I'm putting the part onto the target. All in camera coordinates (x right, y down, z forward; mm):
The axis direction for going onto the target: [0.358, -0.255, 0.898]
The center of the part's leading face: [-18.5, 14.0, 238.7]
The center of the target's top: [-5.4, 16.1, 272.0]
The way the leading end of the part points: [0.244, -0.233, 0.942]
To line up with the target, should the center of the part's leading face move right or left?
Right
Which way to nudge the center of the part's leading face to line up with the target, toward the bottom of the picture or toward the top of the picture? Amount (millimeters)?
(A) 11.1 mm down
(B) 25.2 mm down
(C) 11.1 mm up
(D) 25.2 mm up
A
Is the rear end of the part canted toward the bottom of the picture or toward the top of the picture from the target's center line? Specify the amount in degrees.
2 degrees up
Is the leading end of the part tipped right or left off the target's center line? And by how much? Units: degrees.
7 degrees left
